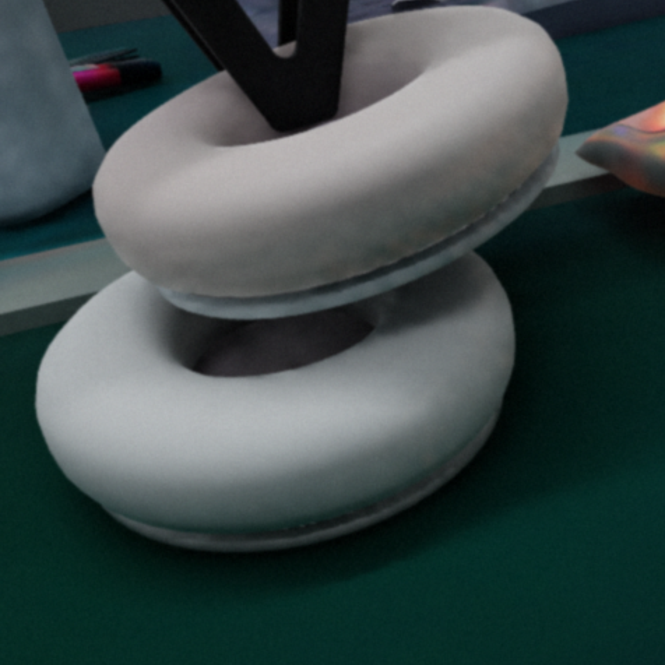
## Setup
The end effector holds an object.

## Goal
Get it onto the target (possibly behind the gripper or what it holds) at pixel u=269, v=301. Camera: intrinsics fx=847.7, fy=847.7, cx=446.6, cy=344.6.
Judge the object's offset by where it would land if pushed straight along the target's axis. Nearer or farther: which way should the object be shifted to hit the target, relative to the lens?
Nearer
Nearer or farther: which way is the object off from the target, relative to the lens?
Farther
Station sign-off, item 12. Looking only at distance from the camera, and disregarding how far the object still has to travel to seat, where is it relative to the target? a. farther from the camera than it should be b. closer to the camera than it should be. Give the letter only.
a
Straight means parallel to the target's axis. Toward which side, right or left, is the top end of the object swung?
left
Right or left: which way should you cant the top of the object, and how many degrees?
Right, 10 degrees
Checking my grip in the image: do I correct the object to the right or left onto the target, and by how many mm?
Left, 21.2 mm
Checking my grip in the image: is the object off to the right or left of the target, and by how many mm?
Right, 21.2 mm
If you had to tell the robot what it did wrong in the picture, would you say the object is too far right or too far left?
I'd say it's too far right.
